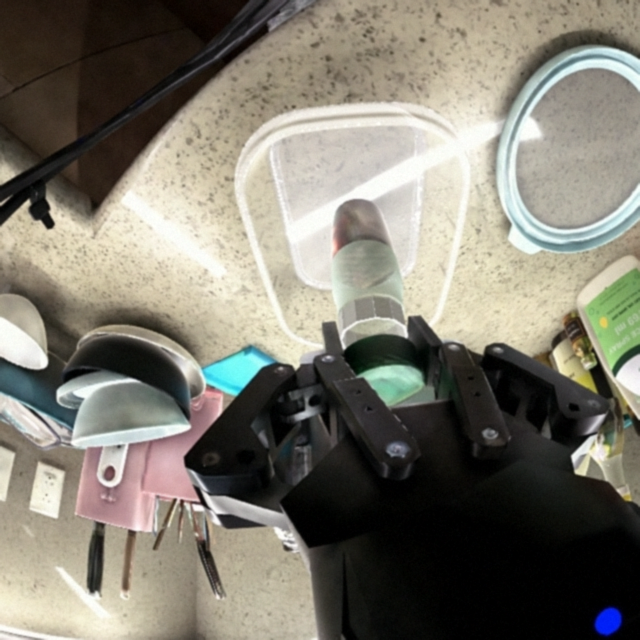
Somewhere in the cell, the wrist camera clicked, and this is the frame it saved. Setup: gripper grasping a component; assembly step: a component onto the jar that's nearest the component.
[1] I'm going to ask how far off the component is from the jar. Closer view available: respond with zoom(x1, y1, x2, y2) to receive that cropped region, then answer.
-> zoom(300, 290, 450, 440)
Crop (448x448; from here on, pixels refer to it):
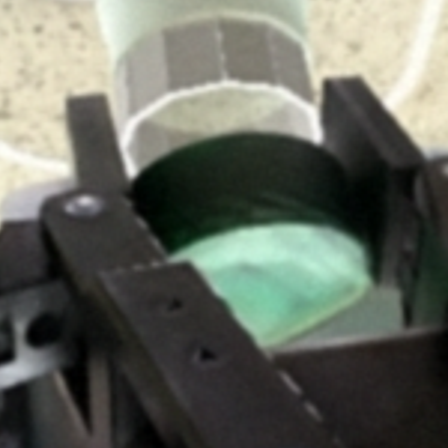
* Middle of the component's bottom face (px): (230, 211)
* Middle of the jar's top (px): (221, 144)
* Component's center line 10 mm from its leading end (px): (241, 261)
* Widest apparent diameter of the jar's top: 203 px
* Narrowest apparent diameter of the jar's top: 113 px
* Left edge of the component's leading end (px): (108, 234)
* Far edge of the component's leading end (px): (239, 277)
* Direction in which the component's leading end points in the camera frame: [-0.07, -0.72, 0.69]
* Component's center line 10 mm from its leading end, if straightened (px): (237, 264)
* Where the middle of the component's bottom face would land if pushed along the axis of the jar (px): (222, 145)

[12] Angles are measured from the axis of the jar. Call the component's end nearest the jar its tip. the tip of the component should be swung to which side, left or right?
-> right

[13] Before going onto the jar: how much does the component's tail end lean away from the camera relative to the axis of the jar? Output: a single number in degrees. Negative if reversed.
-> -6

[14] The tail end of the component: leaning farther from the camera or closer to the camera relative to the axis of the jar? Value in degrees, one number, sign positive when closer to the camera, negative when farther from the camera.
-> 6

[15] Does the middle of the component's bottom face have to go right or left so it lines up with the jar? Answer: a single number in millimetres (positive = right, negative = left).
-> 0
